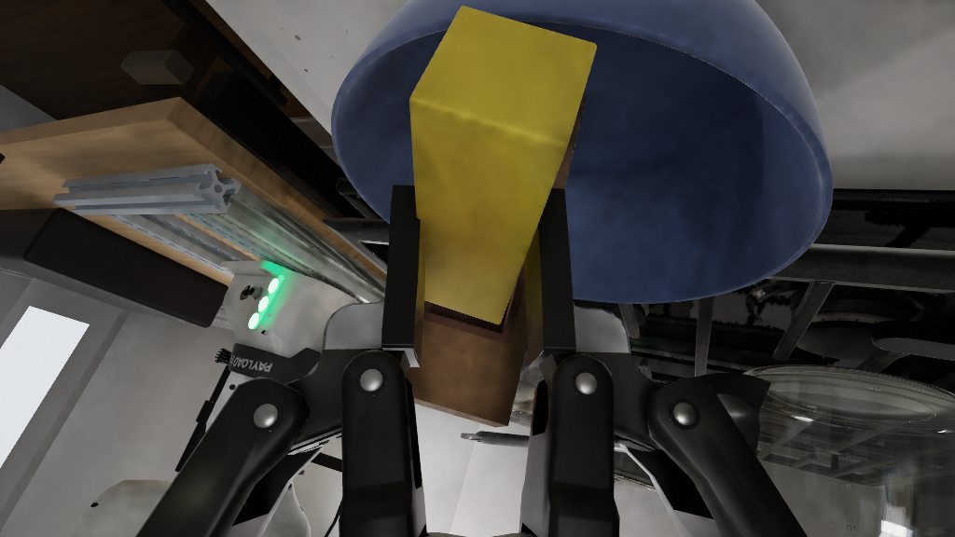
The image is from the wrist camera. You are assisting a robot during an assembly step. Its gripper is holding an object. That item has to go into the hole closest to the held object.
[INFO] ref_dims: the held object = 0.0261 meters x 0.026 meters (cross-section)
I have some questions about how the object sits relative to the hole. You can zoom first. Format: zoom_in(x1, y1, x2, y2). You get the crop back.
zoom_in(250, 30, 620, 400)
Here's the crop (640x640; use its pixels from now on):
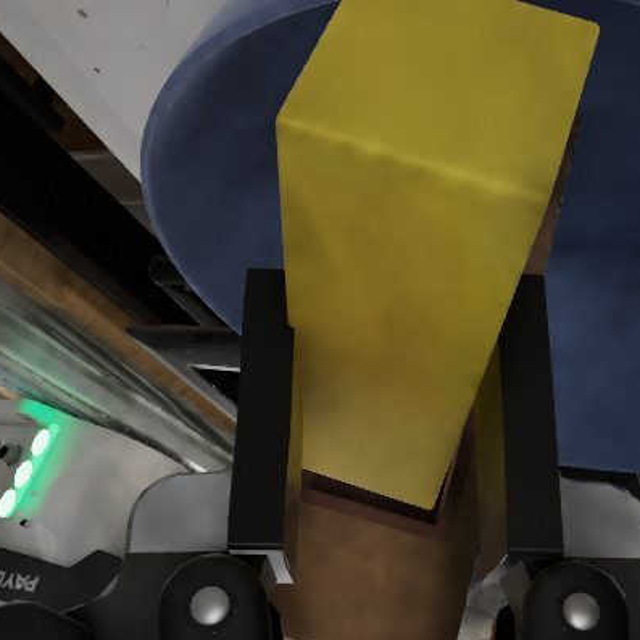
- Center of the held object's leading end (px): (385, 428)
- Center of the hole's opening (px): (390, 443)
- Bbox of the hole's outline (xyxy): [305, 365, 470, 526]
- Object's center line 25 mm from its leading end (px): (397, 360)
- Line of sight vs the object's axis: 26°
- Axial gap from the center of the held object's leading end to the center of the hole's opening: 15 mm
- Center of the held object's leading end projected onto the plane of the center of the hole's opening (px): (380, 451)
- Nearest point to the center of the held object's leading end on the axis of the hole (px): (396, 419)
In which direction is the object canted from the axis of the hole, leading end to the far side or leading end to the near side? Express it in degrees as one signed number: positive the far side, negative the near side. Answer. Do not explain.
-7
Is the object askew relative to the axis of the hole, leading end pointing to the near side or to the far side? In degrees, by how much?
7° to the near side
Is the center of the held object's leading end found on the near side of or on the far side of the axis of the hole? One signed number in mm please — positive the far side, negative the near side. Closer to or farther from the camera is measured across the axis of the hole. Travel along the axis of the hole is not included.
-2
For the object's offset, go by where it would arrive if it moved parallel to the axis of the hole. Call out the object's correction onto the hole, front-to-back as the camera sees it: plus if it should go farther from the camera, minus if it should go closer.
+2 mm
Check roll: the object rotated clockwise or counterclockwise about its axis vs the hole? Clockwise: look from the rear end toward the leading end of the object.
Clockwise
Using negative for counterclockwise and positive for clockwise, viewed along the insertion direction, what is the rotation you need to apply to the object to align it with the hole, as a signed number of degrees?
-3°
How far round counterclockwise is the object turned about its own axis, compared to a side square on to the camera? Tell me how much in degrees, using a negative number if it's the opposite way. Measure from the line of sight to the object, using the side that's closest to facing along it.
-9
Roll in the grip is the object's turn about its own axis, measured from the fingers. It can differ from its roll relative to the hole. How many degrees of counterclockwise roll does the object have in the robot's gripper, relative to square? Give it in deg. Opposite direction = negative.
-18
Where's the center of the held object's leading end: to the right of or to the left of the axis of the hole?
Left
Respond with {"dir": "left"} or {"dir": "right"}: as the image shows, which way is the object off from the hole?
{"dir": "left"}
